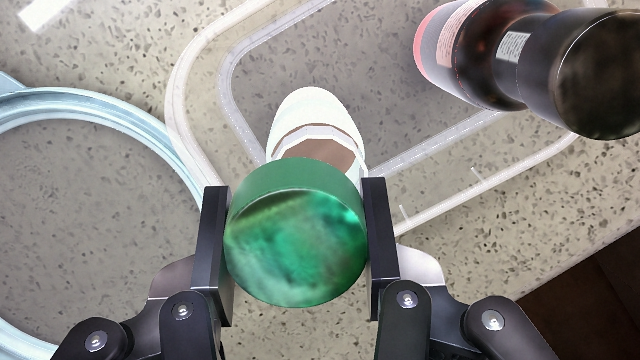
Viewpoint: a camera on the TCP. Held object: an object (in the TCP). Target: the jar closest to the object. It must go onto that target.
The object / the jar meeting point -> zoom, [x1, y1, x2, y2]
[190, 120, 420, 350]
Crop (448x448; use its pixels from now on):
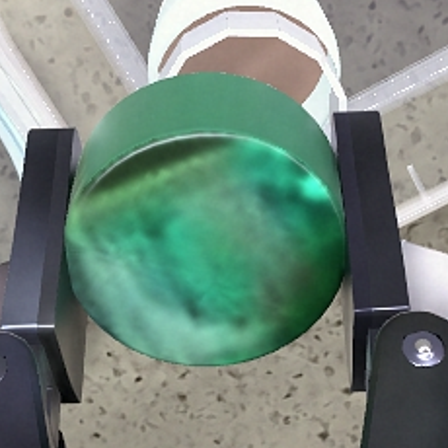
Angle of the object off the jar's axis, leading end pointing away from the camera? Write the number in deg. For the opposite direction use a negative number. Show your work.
If it were straight, the object would be seen about 23° from end-on
It's seen about 33° from end-on
Its rear end leans 33 - 23 = 10° away from the camera, so its leading end points towards the camera
Answer: -10
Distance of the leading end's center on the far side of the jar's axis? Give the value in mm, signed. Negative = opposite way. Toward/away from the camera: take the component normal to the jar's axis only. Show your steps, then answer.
Leading end at (208, 191), jar at (250, 122)
Gap along the axis ≈ 28.9 mm
Pushed straight on, it lands at (209, 131)
Its miss has a component of 7.7 px away from the camera
Scale that way ≈ 5.14 px/mm
Offset = 7.7 / 5.14 = 1.5 mm
Answer: 1.5
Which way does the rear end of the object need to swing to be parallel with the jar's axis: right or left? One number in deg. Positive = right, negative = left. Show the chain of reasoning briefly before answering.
Leading end at (208, 191)
10 mm back along its center line: (207, 228)
If it were straight, that would be at (207, 217)
The difference has a component of 1.0 px left
At about 6.79 px/mm, that's 1.0 / 6.79 = 0.1 mm
Its rear end leans asin(0.1 / 10) = 1° that way, so its leading end points right
Answer: 1
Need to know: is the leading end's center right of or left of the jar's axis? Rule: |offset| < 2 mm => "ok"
Left
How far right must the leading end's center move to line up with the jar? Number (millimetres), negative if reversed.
7.6
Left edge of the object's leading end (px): (74, 195)
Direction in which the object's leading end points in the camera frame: [-0.02, -0.48, 0.88]
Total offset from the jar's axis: 7.7 mm
